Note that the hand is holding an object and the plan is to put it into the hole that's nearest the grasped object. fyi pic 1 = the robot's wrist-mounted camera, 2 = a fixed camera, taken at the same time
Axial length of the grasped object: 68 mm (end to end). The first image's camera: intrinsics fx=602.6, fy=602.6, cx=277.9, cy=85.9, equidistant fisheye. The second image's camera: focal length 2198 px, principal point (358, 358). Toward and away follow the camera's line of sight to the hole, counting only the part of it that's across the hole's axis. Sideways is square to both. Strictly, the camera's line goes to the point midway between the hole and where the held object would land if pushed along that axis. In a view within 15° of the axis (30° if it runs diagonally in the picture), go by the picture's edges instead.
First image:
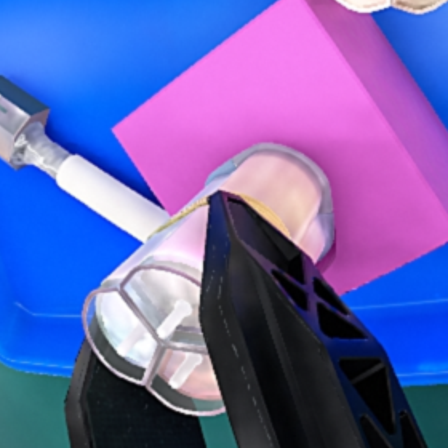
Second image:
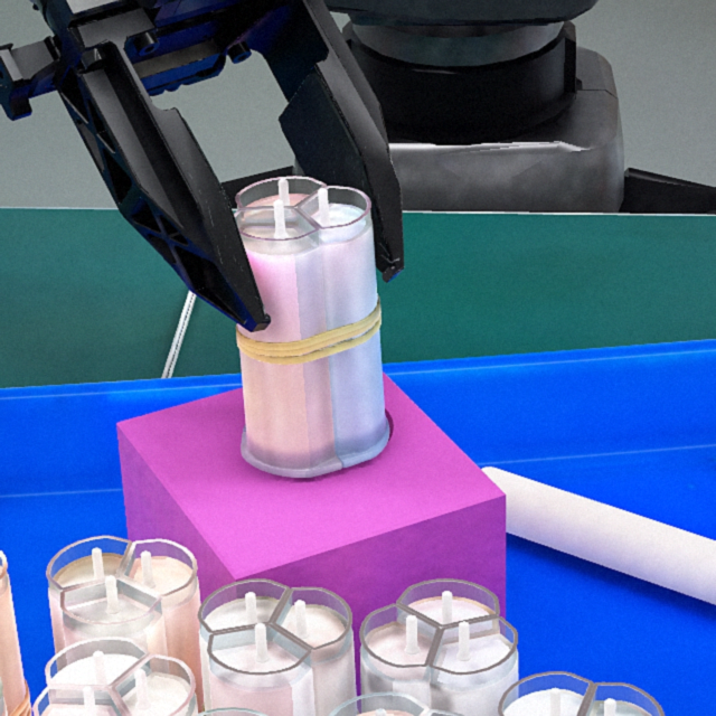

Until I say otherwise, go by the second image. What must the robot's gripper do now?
Shift the object 0.9 mm right and 5.0 mm farther from the camera. Then guide it straight in.
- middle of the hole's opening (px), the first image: (272, 225)
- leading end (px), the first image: (270, 209)
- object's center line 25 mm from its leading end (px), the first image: (237, 251)
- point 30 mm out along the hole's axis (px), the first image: (229, 277)
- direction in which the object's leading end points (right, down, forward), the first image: [0.30, -0.22, 0.93]
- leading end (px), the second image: (312, 436)
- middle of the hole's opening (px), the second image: (315, 428)
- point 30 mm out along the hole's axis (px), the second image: (310, 325)
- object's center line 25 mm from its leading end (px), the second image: (306, 349)
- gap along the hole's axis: 0.8 mm
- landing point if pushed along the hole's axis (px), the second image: (312, 439)
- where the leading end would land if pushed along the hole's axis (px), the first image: (271, 208)
